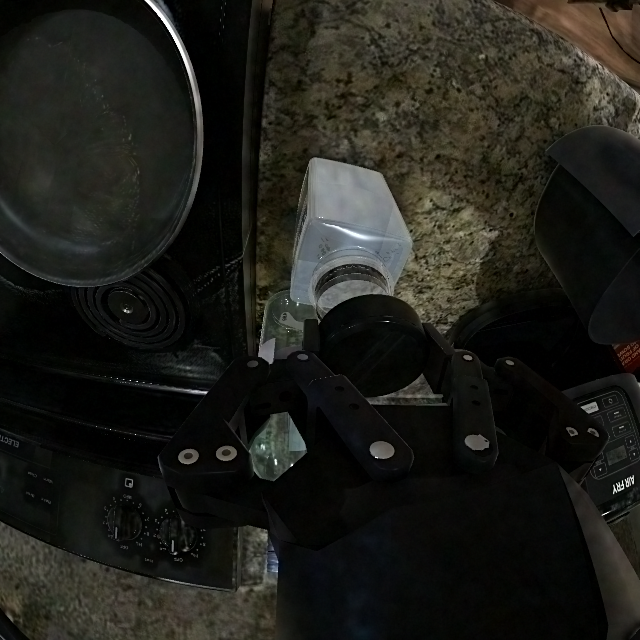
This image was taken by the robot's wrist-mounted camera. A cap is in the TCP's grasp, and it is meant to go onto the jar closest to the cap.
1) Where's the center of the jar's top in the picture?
(353, 309)

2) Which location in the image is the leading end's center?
(369, 336)

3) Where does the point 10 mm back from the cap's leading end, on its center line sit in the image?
(371, 350)

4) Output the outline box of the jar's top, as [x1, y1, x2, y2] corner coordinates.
[313, 278, 392, 335]

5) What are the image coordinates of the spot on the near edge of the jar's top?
(348, 278)

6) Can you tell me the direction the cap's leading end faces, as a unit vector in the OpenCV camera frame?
[-0.01, -0.65, 0.76]

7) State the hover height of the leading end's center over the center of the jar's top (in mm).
34.0

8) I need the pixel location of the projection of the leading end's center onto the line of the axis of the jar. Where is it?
(358, 352)

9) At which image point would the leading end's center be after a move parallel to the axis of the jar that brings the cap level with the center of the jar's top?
(362, 292)

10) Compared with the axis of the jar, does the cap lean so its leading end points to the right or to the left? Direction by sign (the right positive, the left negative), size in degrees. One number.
-0.9

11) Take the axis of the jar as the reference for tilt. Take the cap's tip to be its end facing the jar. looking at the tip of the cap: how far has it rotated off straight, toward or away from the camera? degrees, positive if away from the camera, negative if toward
+5.6°

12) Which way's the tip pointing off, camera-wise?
Away from the camera.

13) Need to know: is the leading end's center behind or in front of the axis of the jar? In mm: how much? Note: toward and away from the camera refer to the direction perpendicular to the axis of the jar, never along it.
12.5 mm in front

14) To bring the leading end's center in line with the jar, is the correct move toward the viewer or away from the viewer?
Away
